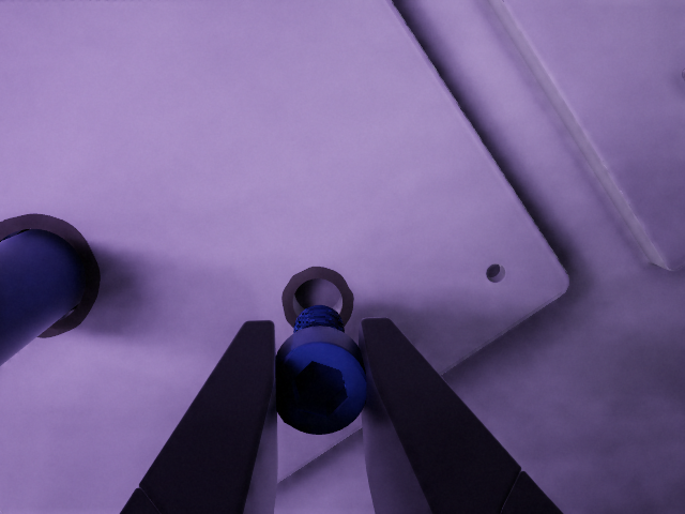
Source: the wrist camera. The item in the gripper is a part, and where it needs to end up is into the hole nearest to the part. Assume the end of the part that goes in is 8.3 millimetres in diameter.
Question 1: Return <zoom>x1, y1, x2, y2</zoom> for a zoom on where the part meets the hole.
<zoom>220, 230, 370, 380</zoom>
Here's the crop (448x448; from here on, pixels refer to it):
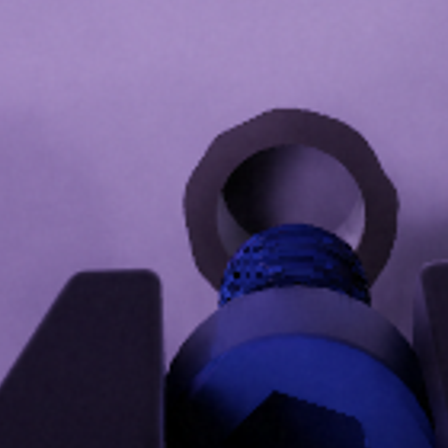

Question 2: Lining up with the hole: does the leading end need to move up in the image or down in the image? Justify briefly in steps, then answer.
Leading end at [294, 291], hole at [290, 216]
Gap along the axis ≈ 10.4 mm
Pushed straight in, it lands at [294, 244]
Its miss has a component of 27.2 px down in the image
Scale that way ≈ 16.41 px/mm
Offset = 27.2 / 16.41 = 1.7 mm
Answer: Up

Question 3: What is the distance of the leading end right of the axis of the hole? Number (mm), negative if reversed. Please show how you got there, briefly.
Leading end at [294, 291], hole at [290, 216]
Gap along the axis ≈ 10.4 mm
Pushed straight in, it lands at [294, 244]
Its miss has a component of 3.2 px right
Scale that way ≈ 16.9 px/mm
Offset = 3.2 / 16.9 = 0.2 mm
Answer: 0.2
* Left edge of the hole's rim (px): [215, 217]
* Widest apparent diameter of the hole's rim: 149 px
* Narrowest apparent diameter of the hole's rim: 144 px
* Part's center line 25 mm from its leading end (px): [295, 438]
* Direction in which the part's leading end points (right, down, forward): [-0.03, -0.17, 0.98]
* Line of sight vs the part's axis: 15°
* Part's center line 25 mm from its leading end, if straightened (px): [296, 445]
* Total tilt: 1°
